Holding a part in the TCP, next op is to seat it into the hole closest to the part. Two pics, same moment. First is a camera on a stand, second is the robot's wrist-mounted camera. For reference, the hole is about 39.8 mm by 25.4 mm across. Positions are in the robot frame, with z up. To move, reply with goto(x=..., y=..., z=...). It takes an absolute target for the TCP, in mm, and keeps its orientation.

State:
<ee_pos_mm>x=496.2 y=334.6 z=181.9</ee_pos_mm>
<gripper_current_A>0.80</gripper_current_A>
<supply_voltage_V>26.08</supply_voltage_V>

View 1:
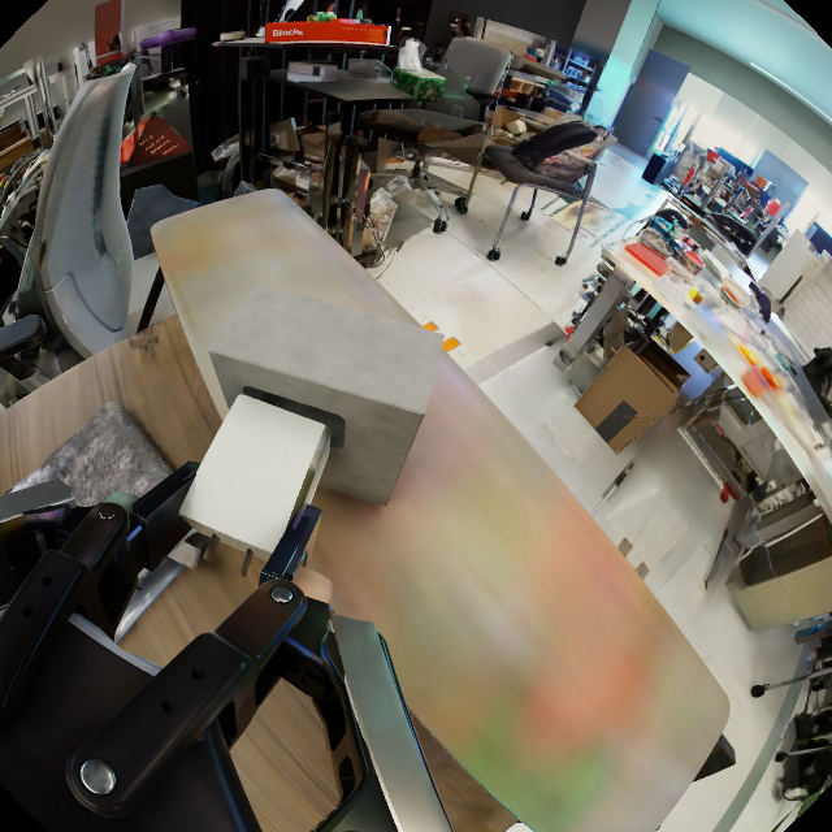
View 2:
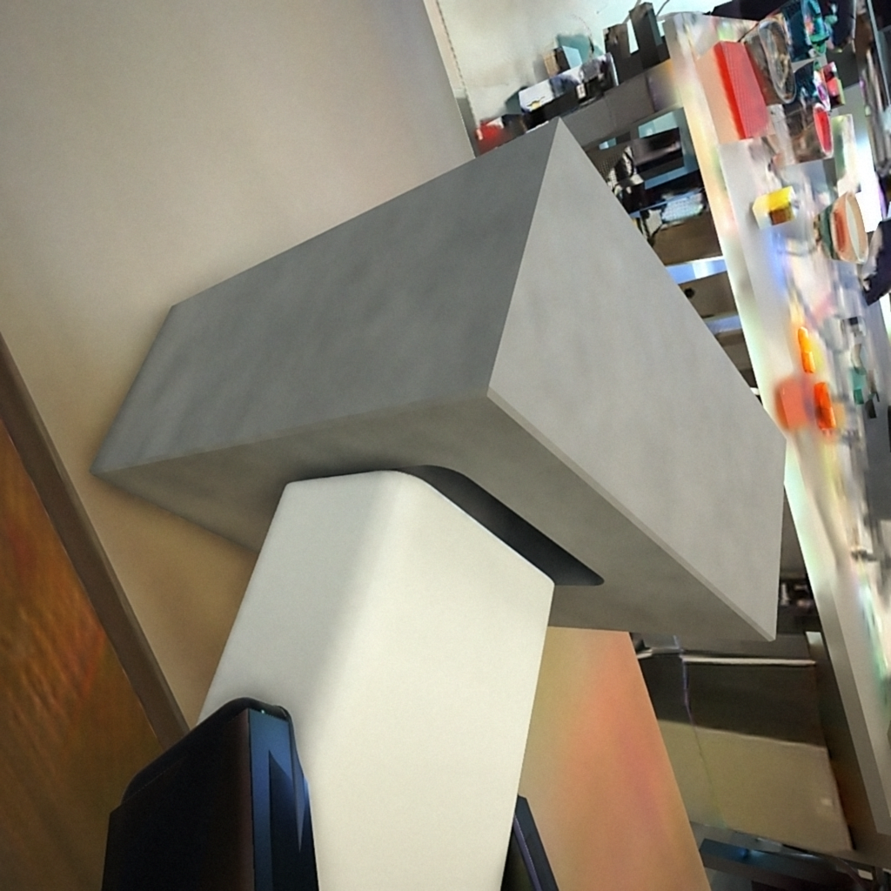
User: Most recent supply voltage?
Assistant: 26.08 V

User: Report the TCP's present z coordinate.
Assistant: 181.9
